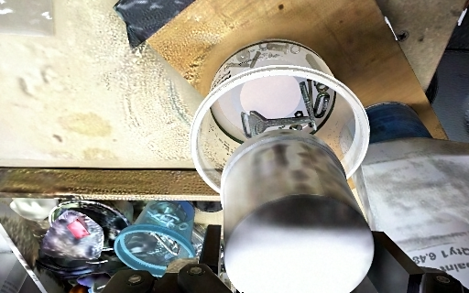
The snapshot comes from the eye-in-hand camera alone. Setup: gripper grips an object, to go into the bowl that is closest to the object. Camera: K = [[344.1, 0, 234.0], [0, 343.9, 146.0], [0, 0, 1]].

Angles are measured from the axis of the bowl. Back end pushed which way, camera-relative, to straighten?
Away from the camera.
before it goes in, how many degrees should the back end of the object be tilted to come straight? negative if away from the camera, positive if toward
-16°
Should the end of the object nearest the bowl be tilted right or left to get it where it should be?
right
